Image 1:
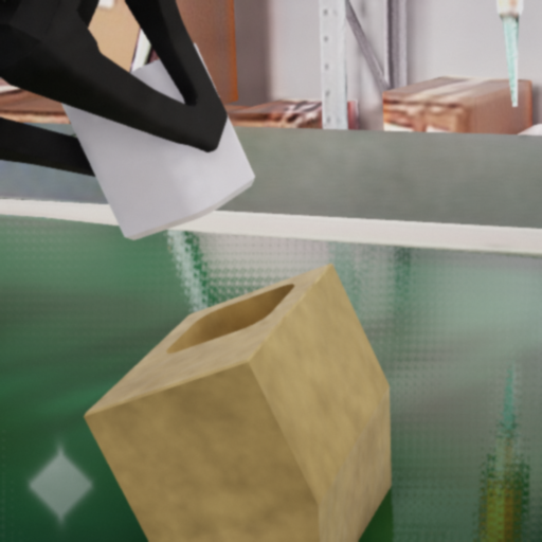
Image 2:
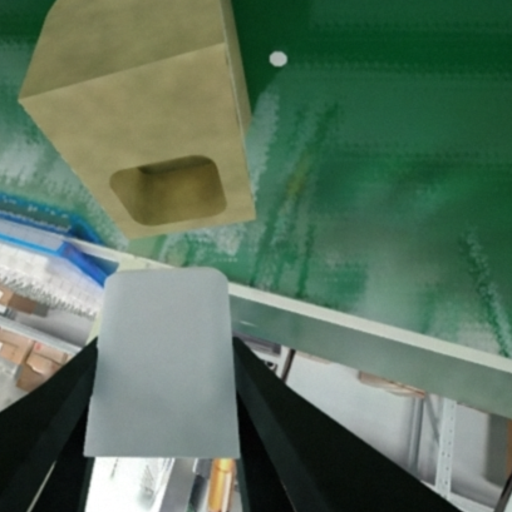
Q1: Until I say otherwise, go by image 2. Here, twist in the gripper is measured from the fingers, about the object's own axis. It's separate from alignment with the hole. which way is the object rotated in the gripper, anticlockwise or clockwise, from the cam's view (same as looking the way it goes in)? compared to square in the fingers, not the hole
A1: anticlockwise

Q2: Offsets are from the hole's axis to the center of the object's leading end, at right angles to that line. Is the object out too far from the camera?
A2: Yes

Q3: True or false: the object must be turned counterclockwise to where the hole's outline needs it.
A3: True

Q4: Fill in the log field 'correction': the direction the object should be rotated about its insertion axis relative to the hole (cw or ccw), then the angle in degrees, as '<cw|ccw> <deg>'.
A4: ccw 9
